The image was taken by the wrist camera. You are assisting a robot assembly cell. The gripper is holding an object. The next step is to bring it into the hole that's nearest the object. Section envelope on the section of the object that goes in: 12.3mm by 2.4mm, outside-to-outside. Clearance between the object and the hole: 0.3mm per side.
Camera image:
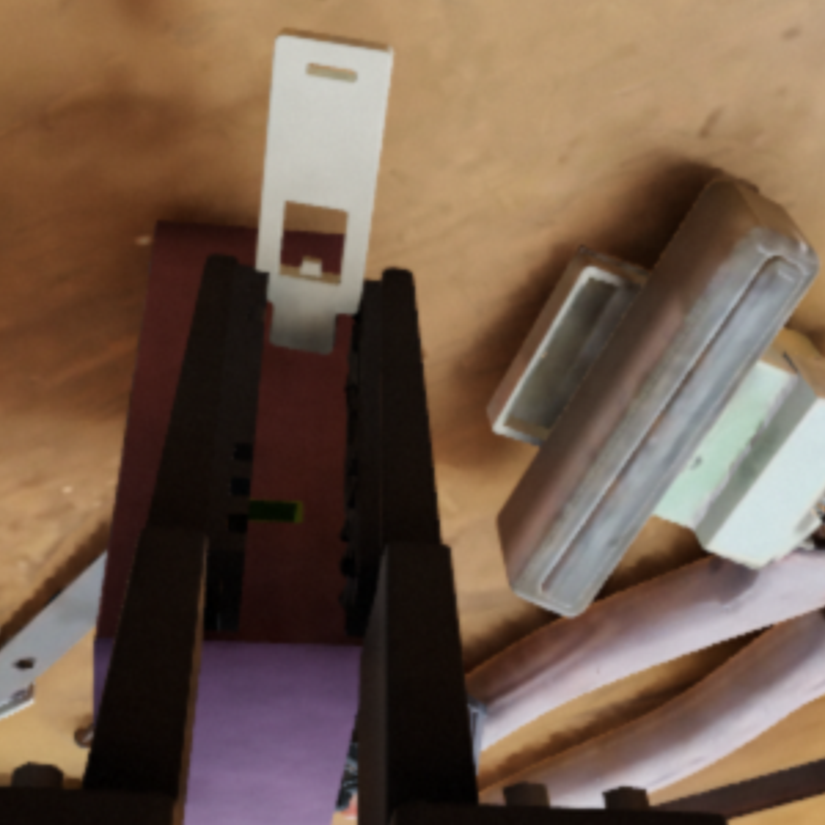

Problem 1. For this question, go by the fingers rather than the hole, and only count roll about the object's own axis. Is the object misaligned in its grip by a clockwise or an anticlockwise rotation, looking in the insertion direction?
Clockwise
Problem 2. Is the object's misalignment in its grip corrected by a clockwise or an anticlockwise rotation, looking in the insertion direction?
Anticlockwise
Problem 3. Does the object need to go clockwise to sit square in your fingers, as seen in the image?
No
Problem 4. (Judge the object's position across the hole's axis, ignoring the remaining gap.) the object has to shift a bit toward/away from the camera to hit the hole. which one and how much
toward, 7 mm
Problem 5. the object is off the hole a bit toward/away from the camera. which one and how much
away, 7 mm
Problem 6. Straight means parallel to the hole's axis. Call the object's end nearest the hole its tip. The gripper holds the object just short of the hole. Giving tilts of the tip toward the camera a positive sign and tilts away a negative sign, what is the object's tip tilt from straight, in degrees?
+8°
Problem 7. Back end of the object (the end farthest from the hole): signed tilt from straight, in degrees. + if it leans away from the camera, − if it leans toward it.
8°
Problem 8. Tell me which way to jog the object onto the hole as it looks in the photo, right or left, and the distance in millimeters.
Left, 4 millimeters
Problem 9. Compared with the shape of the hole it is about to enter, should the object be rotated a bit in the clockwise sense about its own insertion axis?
No
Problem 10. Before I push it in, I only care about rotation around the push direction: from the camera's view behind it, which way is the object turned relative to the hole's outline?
Clockwise
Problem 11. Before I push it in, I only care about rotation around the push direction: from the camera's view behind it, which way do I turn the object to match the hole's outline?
Counterclockwise
